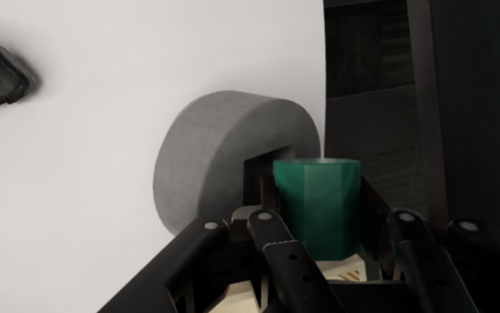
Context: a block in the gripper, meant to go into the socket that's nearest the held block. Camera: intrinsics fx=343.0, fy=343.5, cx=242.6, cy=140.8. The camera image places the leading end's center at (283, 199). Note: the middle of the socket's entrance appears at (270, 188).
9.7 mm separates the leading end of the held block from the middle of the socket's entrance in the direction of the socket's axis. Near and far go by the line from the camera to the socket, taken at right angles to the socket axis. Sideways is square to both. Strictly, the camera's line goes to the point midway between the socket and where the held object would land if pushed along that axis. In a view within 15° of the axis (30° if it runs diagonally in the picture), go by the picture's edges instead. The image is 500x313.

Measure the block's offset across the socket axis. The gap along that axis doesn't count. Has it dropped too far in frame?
Yes
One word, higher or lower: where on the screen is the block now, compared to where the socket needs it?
lower
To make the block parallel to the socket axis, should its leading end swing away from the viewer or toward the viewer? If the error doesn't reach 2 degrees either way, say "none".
Toward
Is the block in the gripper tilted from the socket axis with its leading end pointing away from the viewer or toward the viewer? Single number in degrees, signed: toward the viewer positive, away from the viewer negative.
-6
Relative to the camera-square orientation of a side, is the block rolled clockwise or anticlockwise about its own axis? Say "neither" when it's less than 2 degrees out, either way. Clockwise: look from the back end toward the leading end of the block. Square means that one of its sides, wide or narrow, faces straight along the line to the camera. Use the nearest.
Anticlockwise
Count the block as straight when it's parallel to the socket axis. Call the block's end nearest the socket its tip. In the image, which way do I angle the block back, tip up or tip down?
Tip up
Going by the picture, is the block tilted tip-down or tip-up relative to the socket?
tip-down
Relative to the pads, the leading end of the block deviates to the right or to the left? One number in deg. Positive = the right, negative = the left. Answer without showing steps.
-45
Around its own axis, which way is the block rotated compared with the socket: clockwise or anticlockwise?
Clockwise
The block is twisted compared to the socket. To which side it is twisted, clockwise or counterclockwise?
Clockwise
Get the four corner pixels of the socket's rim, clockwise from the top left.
(243, 160), (296, 142), (292, 212), (242, 238)
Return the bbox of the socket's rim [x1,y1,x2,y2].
[242, 142, 296, 238]
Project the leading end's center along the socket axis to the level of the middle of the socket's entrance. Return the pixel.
(268, 192)
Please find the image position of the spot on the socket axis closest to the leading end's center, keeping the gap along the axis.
(284, 195)
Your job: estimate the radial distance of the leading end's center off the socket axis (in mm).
2.2
